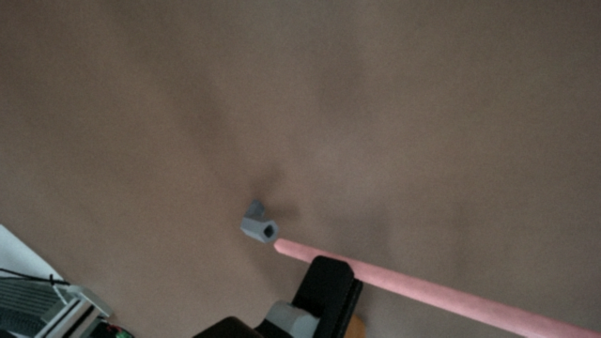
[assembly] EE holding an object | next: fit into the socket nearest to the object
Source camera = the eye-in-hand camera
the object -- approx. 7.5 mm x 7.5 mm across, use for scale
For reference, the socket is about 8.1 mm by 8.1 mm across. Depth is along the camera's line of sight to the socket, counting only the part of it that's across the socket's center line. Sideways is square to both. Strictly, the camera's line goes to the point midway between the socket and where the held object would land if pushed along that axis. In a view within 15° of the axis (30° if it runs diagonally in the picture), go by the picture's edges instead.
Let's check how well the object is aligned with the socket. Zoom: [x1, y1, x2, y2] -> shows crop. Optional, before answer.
[210, 180, 310, 280]
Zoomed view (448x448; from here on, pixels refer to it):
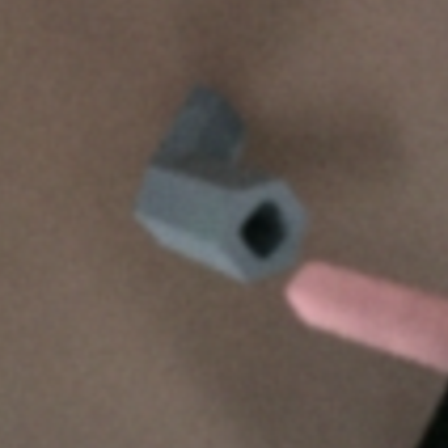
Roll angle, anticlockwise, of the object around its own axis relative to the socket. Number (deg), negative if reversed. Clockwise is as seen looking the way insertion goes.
-3
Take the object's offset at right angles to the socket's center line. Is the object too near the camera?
Yes
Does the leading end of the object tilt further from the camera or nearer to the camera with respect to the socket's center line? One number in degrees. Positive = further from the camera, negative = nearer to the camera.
-5
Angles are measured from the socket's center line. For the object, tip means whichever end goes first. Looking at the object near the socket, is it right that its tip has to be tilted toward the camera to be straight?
No
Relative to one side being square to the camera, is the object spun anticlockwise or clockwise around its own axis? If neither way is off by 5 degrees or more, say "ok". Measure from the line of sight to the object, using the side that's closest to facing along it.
clockwise
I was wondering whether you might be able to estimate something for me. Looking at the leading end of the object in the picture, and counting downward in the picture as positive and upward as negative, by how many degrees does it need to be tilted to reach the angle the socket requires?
-3°
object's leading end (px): (302, 288)
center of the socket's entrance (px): (265, 229)
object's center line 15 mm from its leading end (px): (369, 309)
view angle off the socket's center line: 33 degrees
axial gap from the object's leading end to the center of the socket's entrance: 18.6 mm
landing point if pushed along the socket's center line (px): (241, 262)
